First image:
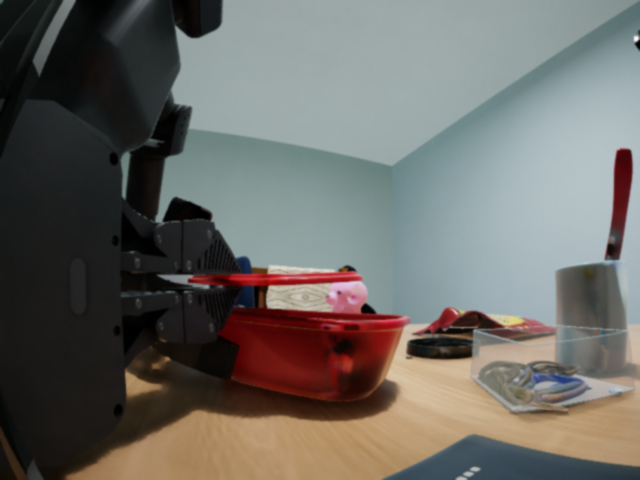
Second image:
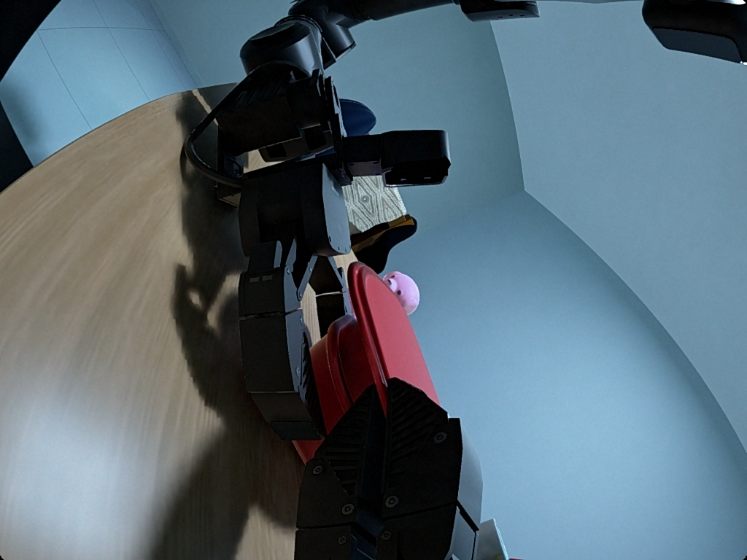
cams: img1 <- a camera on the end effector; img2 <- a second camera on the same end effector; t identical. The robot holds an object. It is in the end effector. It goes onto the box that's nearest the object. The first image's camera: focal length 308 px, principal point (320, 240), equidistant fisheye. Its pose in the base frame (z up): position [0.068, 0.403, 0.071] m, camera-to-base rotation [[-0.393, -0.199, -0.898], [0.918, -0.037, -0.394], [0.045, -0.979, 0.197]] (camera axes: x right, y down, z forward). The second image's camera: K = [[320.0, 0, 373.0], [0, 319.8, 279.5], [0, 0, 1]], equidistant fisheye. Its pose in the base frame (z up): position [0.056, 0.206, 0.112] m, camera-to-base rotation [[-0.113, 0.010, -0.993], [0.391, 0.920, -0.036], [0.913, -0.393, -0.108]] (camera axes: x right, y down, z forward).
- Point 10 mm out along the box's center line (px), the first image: (306, 301)
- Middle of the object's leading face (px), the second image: (403, 373)
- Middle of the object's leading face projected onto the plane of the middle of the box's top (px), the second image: (370, 386)
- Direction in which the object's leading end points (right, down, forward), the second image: [-0.88, 0.42, 0.22]

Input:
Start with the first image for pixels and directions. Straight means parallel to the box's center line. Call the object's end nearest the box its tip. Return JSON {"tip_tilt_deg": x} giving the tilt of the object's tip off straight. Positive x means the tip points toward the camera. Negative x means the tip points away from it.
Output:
{"tip_tilt_deg": -5}

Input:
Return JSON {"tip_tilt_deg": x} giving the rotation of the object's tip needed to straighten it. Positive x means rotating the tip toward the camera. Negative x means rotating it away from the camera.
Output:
{"tip_tilt_deg": 5}
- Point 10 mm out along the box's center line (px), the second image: (402, 414)
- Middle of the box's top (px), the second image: (389, 419)

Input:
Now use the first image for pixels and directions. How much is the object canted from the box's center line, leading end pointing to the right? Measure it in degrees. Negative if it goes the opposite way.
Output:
5
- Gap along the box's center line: 23.6 mm
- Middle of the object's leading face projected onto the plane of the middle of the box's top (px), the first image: (266, 310)
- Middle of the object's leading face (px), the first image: (267, 282)
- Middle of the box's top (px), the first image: (305, 313)

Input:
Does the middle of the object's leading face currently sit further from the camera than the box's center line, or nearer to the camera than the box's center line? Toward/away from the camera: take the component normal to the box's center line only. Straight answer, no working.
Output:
Further

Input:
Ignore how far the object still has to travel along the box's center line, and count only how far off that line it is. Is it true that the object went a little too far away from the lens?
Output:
Yes
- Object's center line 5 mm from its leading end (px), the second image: (410, 371)

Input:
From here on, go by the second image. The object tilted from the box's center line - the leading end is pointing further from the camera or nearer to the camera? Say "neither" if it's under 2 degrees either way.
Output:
Further

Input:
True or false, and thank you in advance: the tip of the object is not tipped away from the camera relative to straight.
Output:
False
